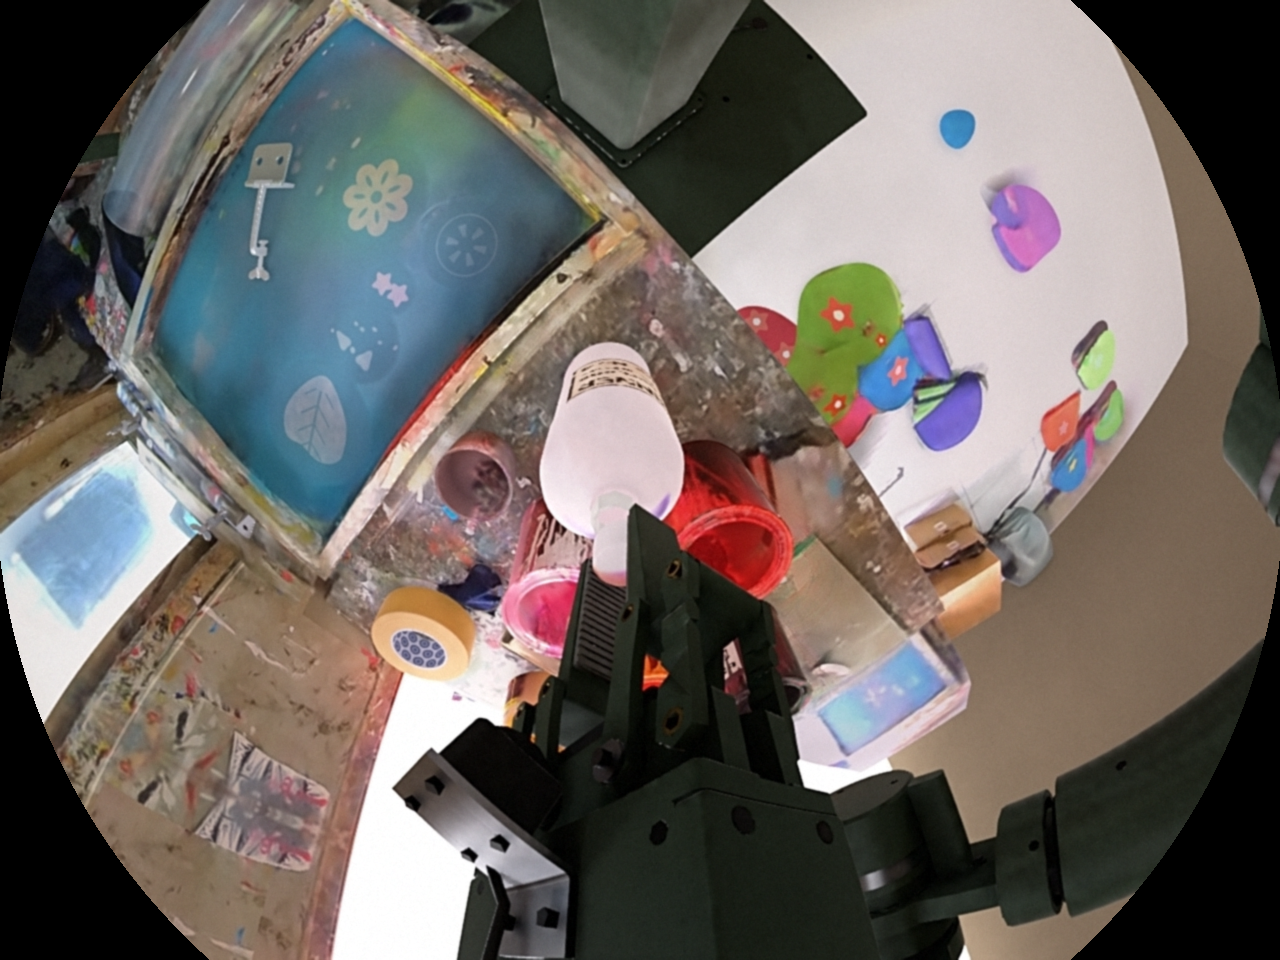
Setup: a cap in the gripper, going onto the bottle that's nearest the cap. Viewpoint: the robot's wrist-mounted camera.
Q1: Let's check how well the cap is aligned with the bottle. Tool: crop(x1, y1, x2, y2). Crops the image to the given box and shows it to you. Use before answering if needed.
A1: crop(550, 470, 660, 580)
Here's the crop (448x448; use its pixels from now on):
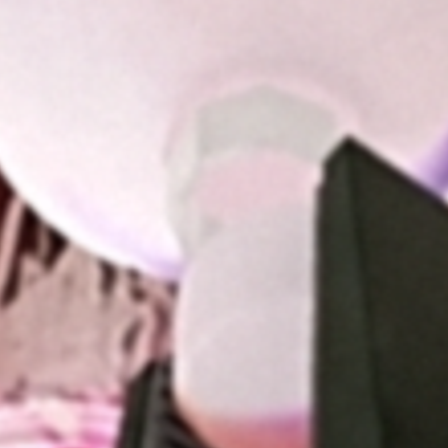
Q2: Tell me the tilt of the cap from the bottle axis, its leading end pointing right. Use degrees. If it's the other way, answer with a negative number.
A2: 2
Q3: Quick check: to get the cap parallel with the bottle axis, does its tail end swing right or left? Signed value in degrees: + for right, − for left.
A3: 2
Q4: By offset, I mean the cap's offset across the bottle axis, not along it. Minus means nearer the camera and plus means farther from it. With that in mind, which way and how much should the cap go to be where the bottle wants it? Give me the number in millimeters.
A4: -7.7 mm
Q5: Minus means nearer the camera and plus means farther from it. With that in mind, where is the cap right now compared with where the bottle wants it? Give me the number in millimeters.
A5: +7.7 mm
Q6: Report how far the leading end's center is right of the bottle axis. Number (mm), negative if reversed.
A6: 2.9
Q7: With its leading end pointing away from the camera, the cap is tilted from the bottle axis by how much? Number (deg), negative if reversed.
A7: 1
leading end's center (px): [298, 302]
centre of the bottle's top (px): [265, 221]
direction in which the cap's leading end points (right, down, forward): [-0.06, -0.44, 0.90]
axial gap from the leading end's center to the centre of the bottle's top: 5.6 mm
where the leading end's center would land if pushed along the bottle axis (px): [295, 274]
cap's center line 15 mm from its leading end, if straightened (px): [306, 384]
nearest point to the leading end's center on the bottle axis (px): [267, 249]
